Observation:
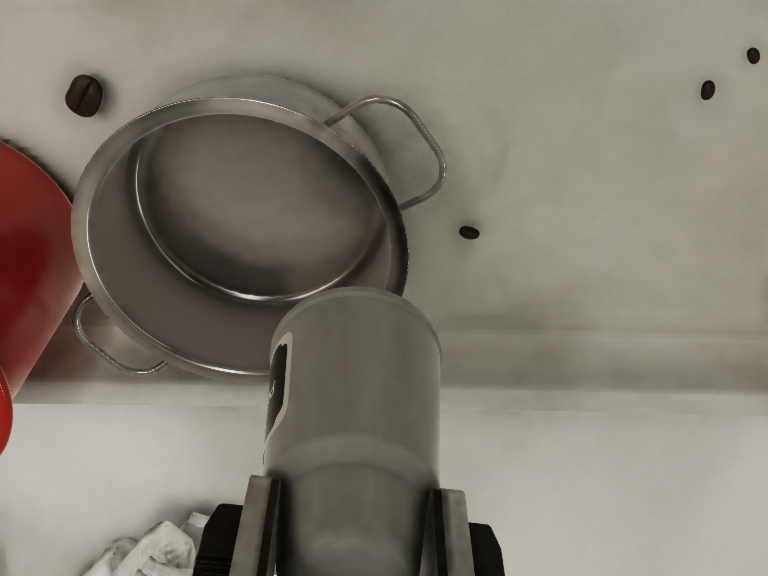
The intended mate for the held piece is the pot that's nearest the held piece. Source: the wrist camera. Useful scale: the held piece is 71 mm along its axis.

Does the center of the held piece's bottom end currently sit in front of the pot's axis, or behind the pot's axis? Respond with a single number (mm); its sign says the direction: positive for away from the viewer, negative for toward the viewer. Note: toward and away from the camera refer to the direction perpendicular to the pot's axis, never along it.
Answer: +7
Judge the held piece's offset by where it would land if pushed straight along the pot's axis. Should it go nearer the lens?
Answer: Yes
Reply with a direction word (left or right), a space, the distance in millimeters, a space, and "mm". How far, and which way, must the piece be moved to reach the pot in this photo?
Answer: left 37 mm
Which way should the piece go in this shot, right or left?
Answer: It should go left.
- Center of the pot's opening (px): [241, 259]
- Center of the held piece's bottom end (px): [356, 356]
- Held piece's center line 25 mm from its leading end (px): [354, 420]
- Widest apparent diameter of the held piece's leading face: 171 px
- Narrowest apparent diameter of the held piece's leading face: 133 px
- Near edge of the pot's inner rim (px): [257, 115]
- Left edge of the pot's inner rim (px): [84, 233]
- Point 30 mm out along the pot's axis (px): [223, 320]
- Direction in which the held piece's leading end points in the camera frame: [-0.01, -0.55, 0.83]
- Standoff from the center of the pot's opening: 27 mm
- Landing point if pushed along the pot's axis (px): [359, 298]
